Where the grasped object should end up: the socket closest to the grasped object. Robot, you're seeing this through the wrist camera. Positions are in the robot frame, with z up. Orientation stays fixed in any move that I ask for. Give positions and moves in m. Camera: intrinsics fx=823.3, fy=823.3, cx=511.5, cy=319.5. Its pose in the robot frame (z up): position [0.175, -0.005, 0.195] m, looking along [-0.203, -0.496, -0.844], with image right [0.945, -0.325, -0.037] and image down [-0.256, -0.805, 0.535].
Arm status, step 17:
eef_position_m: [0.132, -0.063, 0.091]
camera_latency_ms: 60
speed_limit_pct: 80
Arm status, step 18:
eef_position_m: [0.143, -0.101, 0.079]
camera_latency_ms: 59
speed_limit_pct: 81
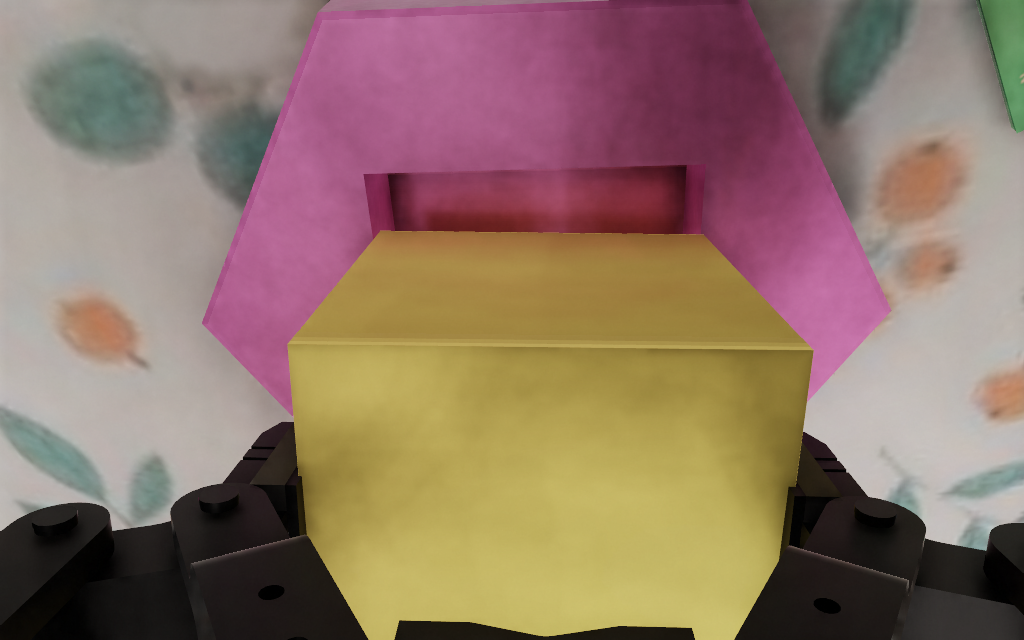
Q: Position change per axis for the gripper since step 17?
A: [0.011, -0.038, -0.012]
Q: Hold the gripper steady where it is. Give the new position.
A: [0.143, -0.101, 0.079]
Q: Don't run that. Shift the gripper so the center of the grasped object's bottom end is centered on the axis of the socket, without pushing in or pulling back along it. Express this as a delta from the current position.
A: [0.004, 0.012, 0.000]
